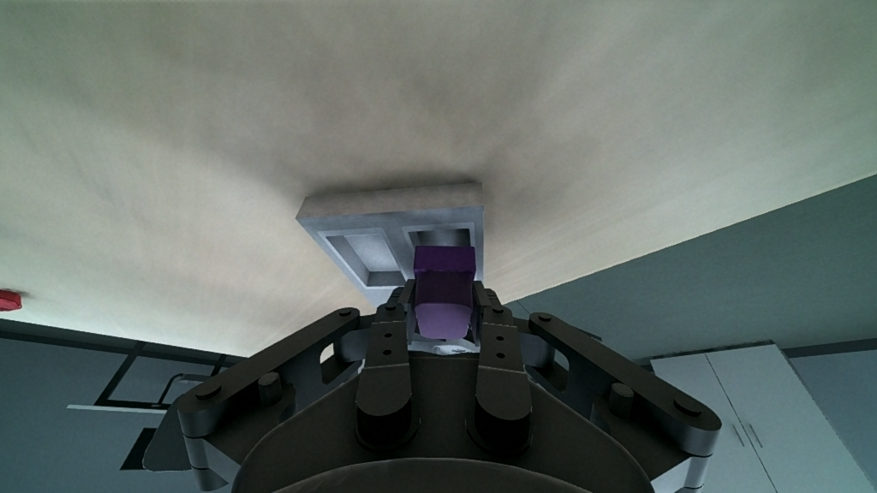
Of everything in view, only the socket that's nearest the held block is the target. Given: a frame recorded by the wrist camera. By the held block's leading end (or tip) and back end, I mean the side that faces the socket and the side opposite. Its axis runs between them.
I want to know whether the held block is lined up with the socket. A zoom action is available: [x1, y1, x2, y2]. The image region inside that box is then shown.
[360, 200, 520, 360]
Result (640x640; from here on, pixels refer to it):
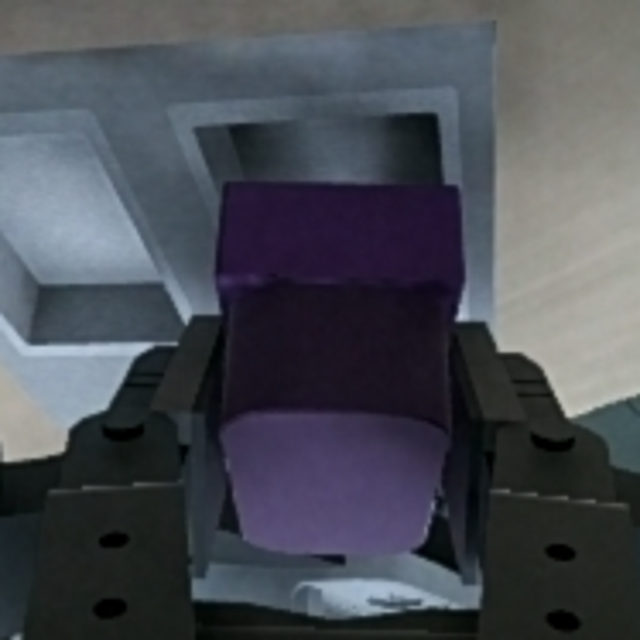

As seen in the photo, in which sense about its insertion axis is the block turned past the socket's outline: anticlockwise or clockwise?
clockwise

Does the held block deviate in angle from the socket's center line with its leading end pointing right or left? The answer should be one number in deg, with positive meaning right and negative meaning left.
-1

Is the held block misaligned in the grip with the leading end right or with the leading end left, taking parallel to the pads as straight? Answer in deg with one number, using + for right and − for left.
0

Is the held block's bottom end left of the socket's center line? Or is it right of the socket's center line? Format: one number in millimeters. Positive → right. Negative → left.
-0.4
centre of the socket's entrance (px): [342, 245]
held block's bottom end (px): [337, 294]
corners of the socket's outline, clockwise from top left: [191, 125], [438, 111], [455, 335], [274, 340]
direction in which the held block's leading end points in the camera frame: [0.03, -0.82, 0.57]
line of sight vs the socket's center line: 58 degrees
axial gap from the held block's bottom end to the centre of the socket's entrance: 8.1 mm
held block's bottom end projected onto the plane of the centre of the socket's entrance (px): [339, 250]
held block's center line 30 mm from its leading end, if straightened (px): [330, 481]
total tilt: 1 degree
